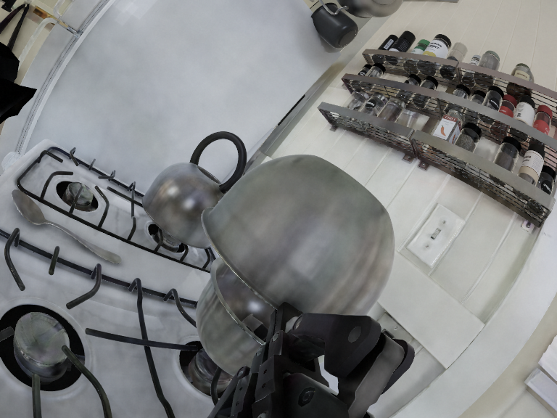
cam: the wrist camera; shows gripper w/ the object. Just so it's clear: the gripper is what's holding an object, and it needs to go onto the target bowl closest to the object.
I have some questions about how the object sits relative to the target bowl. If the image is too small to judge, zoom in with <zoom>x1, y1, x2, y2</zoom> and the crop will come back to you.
<zoom>130, 60, 430, 360</zoom>
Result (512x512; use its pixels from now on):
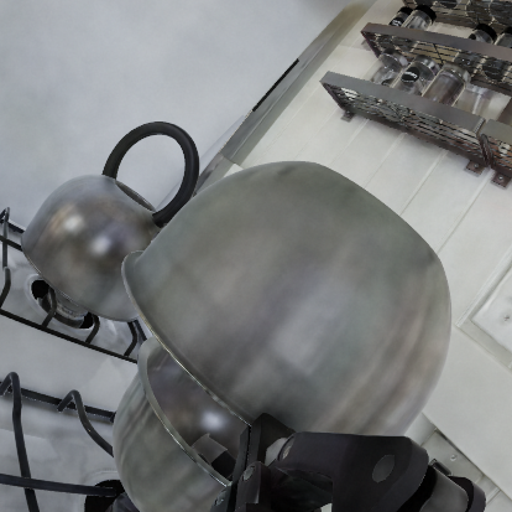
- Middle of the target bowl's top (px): [247, 417]
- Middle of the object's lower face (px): [263, 355]
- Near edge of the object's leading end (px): [212, 399]
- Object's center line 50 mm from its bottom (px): [312, 296]
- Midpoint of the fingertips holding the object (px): [272, 434]
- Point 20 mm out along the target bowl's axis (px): [265, 398]
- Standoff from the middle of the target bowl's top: 44.6 mm
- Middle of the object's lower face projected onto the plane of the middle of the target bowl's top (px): [222, 403]
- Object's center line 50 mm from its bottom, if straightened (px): [312, 296]

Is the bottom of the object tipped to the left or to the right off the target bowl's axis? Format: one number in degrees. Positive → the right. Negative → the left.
0

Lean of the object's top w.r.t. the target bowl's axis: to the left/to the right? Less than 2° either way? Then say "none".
none

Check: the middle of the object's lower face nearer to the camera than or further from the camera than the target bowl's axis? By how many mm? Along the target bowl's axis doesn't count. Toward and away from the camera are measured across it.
Can't tell exactly from this view: probably between 12.0 mm nearer and 1.0 mm nearer. I'd look again from closer, or from another side.
